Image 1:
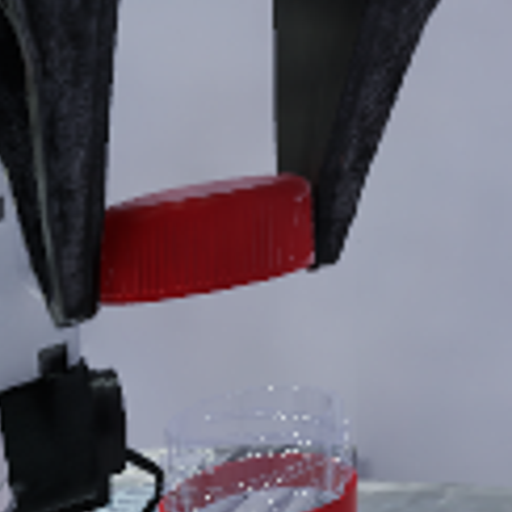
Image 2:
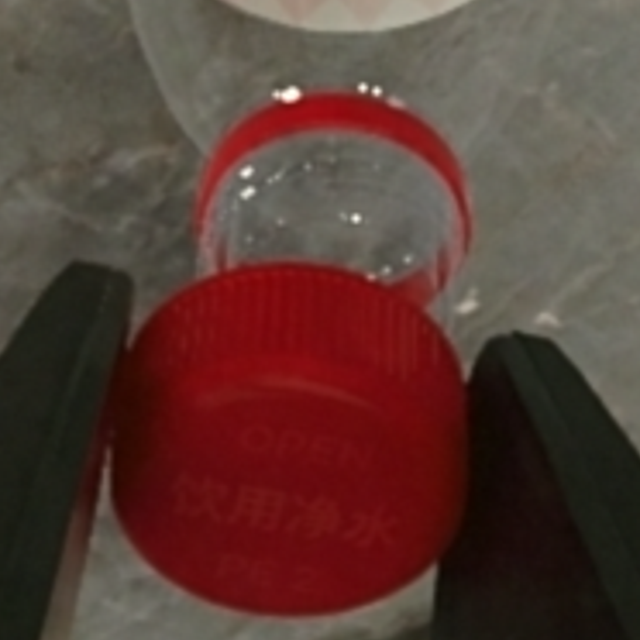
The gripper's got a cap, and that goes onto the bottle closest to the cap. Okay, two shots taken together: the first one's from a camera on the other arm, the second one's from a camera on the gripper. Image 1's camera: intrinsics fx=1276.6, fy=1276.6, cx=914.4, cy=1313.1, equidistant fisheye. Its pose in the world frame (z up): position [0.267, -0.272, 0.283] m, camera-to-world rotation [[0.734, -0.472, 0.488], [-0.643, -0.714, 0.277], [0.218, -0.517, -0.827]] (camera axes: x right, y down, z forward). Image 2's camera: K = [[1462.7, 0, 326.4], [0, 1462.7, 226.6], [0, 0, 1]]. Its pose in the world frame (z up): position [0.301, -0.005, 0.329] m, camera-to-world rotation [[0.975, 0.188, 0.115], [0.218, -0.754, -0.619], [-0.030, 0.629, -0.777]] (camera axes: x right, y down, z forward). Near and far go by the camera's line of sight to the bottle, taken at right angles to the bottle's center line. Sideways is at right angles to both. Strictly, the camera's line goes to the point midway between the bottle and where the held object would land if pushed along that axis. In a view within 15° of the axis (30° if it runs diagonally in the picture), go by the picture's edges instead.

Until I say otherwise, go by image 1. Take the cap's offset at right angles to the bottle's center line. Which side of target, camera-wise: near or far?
Far.

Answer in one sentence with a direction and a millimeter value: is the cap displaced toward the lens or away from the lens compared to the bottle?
It is displaced 5.6 mm away from the lens.

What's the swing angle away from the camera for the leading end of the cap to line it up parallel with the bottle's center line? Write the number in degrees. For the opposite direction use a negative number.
4

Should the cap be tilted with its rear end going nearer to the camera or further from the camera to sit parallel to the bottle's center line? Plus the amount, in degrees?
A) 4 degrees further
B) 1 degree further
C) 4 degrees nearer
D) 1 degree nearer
C

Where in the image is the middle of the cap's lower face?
[204, 278]

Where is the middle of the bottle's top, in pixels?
[253, 411]

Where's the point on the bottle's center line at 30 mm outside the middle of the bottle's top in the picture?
[250, 202]

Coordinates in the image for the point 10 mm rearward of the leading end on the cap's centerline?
[202, 208]

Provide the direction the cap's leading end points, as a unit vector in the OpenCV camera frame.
[-0.17, 0.56, 0.81]

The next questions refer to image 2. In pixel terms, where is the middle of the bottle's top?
[329, 312]

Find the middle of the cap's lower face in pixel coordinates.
[292, 398]

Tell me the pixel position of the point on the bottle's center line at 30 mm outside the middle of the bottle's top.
[319, 563]

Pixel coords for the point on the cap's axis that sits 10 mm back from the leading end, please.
[288, 485]

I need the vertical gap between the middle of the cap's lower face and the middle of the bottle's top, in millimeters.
19.2

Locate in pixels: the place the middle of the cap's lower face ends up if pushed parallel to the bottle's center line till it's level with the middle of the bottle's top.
[302, 250]

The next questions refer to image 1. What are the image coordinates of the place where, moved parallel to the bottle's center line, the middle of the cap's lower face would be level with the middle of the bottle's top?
[210, 406]

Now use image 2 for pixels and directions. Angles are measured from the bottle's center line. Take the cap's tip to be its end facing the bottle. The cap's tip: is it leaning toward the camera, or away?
away

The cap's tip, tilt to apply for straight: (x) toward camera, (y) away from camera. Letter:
x

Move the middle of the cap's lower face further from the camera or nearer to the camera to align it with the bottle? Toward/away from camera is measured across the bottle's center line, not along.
further

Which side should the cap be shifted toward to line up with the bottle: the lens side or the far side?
the far side
